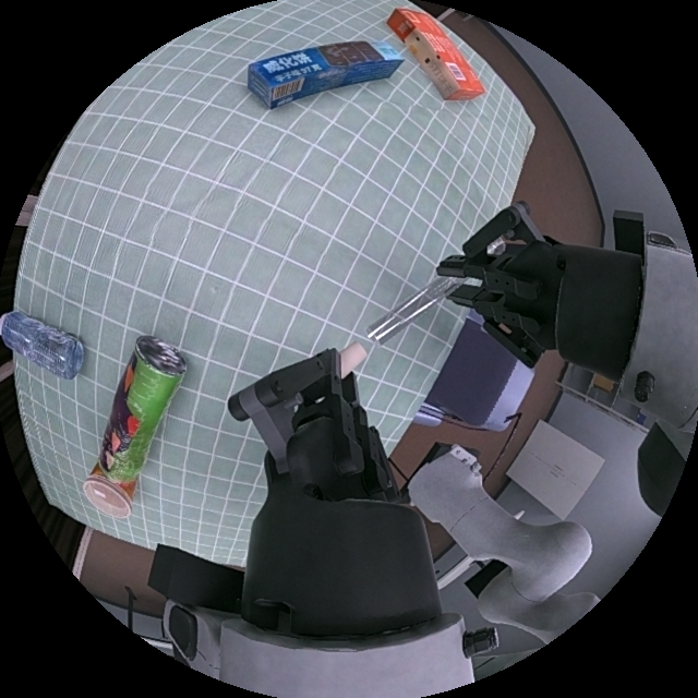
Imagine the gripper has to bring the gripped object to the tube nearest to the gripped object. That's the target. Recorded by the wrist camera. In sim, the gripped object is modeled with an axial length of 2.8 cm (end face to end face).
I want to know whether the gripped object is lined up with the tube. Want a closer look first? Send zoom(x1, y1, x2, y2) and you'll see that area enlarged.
zoom(300, 280, 410, 390)
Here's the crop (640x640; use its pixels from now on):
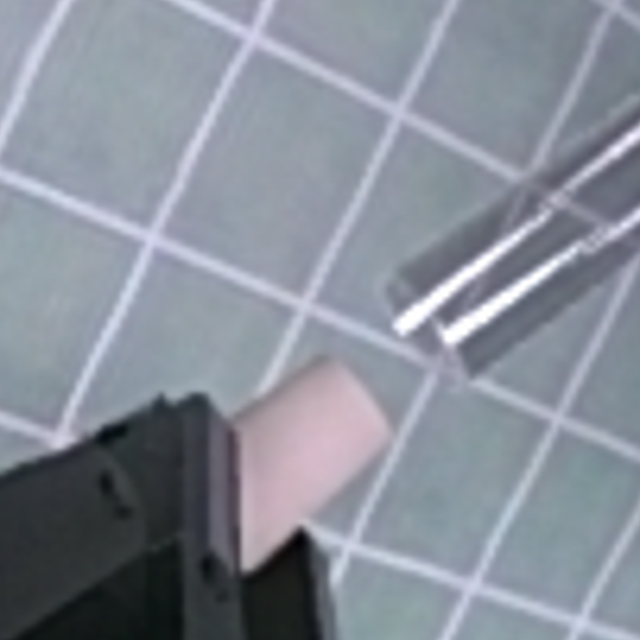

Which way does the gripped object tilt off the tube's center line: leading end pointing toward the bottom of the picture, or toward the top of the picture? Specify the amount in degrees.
Up, 3 deg

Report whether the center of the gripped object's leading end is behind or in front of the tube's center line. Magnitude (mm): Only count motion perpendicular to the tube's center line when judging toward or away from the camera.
Can't tell exactly from this view: somewhere between 4.0 mm in front and 11.0 mm behind. A closer look or another angle would help.

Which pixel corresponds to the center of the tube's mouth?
(418, 335)

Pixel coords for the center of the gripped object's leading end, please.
(360, 394)

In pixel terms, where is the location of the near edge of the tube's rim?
(431, 325)

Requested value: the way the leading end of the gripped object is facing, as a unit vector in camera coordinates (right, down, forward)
[0.78, -0.62, 0.10]

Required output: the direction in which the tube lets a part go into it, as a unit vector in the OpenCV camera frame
[0.80, -0.58, 0.15]

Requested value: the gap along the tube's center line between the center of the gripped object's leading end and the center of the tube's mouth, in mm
11.7 mm

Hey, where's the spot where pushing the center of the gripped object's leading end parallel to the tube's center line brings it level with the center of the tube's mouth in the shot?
(426, 345)

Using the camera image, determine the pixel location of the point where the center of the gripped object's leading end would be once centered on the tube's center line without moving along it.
(351, 383)
